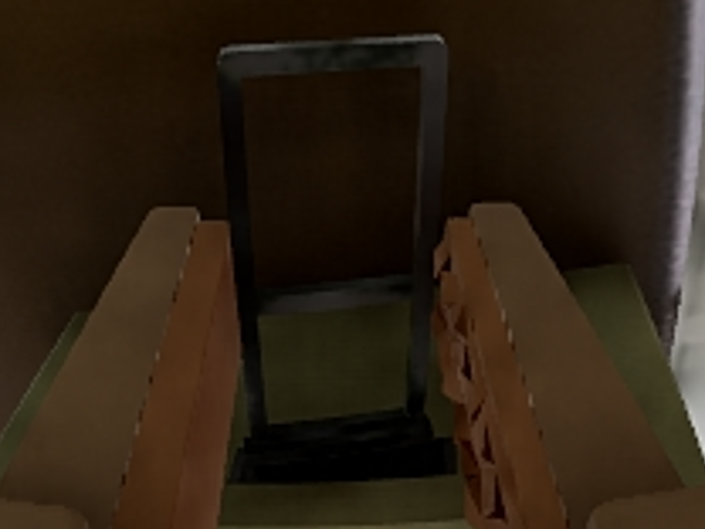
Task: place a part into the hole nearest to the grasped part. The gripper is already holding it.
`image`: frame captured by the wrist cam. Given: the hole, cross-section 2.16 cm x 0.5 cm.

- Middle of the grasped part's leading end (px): [338, 448]
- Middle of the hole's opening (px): [341, 462]
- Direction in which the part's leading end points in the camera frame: [0.00, 0.92, 0.39]
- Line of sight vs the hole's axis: 43 degrees
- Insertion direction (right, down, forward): [0.16, 0.92, 0.35]
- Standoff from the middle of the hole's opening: 2 mm
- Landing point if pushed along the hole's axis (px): [342, 463]
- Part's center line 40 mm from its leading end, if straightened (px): [248, 78]

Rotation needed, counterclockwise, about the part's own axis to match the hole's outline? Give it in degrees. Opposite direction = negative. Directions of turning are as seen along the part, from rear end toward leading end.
-15

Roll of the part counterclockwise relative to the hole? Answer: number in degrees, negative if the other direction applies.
15

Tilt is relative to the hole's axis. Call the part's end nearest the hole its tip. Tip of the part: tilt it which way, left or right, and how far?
9° to the right

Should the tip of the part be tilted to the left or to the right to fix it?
The tip should be tilted to the right.

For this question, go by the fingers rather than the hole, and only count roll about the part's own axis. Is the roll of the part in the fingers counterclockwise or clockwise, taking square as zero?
Counterclockwise

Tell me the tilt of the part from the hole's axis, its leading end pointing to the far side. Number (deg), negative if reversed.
3

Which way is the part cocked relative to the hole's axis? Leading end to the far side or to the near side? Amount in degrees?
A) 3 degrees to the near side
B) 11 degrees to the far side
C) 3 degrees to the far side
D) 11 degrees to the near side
C
